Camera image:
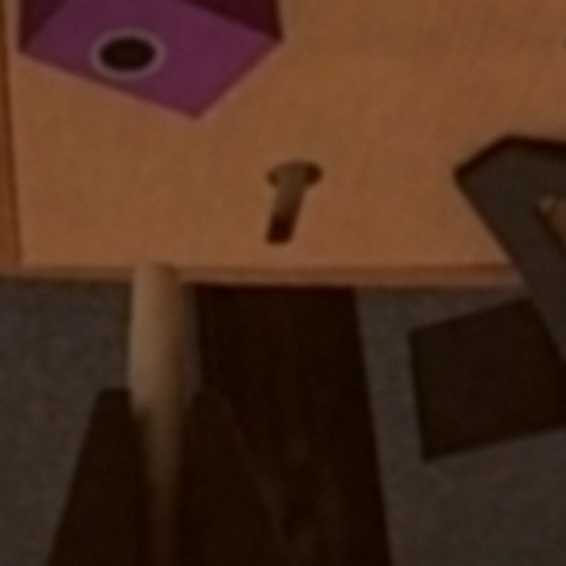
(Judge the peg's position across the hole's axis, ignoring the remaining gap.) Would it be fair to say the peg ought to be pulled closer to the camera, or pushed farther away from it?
pulled
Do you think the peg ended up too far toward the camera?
No
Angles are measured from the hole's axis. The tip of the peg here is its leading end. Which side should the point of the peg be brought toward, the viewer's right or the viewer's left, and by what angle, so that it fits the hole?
The viewer's left, 3°
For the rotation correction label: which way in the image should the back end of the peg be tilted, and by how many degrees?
Right, 3°
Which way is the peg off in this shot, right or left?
It's off to the right.
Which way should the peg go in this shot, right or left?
It should go left.
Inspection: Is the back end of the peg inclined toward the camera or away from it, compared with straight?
The back end is inclined 4° toward the camera.
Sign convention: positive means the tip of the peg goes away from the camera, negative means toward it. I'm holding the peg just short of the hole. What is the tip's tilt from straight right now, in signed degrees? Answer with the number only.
4
